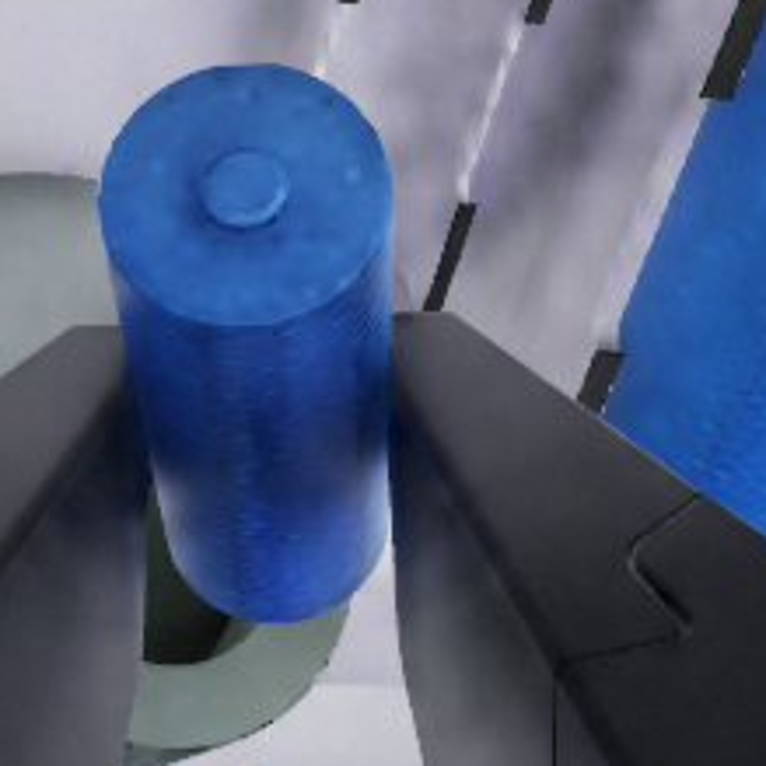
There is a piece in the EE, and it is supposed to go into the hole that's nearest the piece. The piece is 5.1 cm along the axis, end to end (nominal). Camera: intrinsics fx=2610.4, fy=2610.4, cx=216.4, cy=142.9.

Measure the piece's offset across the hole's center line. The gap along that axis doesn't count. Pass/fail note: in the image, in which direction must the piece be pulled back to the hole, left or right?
Left
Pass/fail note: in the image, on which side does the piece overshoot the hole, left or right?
Right
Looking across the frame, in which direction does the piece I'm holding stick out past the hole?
To the right.
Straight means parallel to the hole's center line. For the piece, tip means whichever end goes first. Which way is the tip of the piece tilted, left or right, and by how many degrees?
Right, 18 degrees
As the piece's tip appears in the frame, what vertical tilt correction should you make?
Tip tilted up
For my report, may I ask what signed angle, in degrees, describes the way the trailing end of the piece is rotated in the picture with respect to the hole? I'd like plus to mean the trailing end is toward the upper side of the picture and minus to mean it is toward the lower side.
+9°
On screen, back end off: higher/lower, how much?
Higher, 9°
